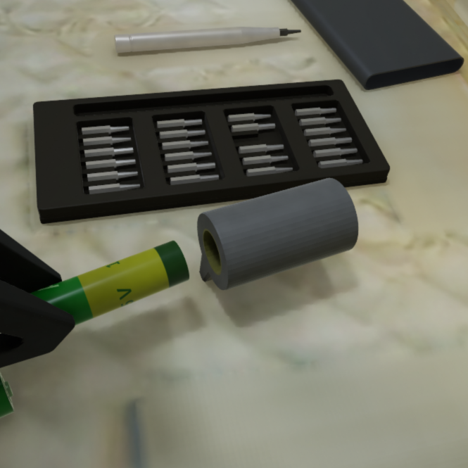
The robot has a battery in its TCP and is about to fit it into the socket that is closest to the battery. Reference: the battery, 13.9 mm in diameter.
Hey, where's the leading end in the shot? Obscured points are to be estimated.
[181, 260]

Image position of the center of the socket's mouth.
[211, 252]

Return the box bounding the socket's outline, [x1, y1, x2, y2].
[203, 230, 220, 273]

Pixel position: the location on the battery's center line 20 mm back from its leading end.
[122, 282]

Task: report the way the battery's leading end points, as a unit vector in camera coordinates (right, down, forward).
[0.88, -0.34, 0.34]

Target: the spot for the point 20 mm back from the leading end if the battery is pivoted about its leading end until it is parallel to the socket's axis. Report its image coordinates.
[121, 278]

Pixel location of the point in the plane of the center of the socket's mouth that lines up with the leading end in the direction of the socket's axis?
[213, 250]

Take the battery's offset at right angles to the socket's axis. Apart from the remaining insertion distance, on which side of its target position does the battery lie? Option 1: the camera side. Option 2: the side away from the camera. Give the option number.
1

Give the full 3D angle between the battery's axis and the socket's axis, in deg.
4
